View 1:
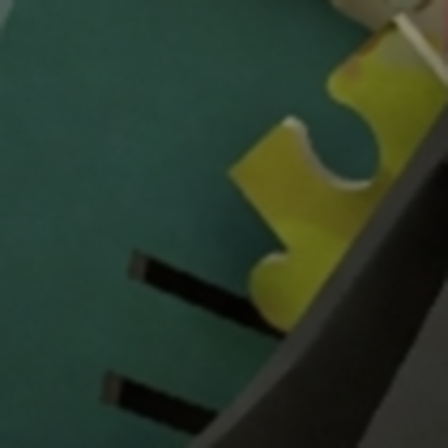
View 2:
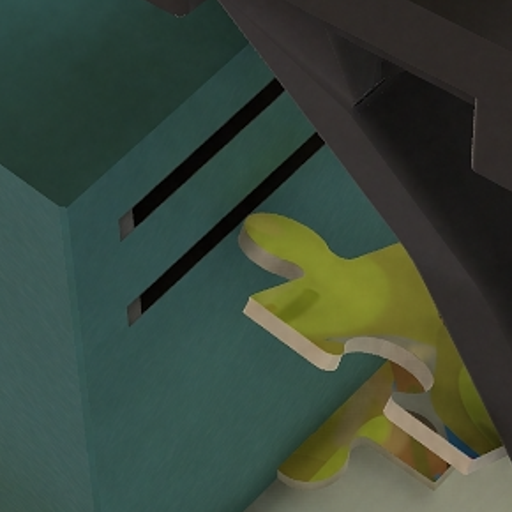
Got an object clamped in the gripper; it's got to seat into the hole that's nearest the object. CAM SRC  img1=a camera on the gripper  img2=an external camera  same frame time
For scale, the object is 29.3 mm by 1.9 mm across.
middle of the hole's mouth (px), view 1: (262, 319)
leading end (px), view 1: (266, 310)
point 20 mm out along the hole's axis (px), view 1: (363, 247)
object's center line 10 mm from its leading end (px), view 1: (315, 275)
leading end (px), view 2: (249, 221)
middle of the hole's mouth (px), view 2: (239, 213)
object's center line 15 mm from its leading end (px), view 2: (358, 300)
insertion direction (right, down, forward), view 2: [-0.76, -0.54, 0.36]
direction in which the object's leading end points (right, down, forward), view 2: [-0.76, -0.55, 0.36]
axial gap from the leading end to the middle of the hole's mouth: 1.2 mm
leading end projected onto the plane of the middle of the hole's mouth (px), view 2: (240, 215)
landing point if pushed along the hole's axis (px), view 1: (261, 314)

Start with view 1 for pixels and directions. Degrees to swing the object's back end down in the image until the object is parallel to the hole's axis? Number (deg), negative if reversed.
0.2

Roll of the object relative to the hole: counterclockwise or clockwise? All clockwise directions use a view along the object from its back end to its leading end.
clockwise

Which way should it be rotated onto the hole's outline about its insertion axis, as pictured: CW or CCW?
CCW
